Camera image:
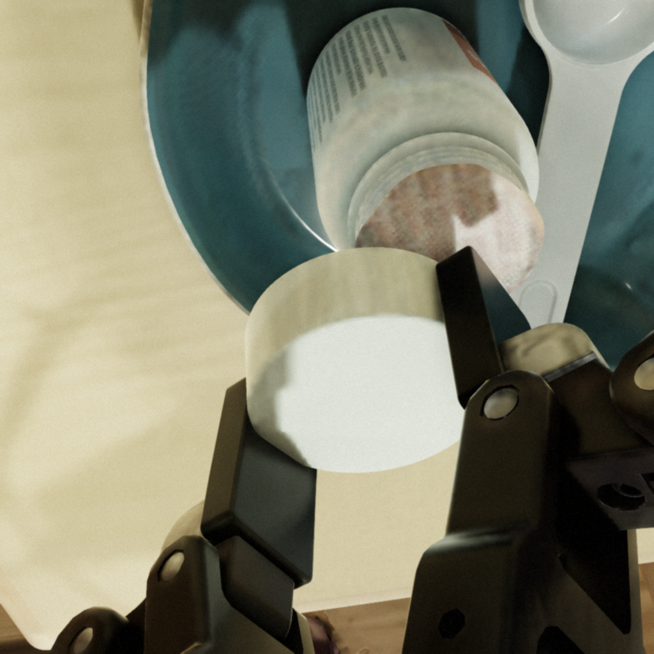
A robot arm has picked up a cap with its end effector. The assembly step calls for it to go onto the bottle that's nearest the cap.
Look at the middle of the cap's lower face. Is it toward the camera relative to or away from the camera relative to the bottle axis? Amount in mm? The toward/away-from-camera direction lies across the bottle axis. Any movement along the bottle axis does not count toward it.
Away, 5 mm

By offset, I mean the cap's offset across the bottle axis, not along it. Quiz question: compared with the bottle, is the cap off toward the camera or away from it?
Away from it

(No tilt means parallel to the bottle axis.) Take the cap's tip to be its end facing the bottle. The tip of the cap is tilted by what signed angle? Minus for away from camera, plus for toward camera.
+9°

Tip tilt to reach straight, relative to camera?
9° away from the camera.
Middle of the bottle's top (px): (449, 247)
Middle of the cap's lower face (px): (360, 335)
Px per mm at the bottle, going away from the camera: 4.2
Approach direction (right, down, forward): [-0.06, -0.59, 0.80]
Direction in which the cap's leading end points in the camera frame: [-0.09, -0.71, 0.70]
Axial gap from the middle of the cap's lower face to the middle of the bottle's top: 14 mm
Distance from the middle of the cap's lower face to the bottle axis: 22 mm
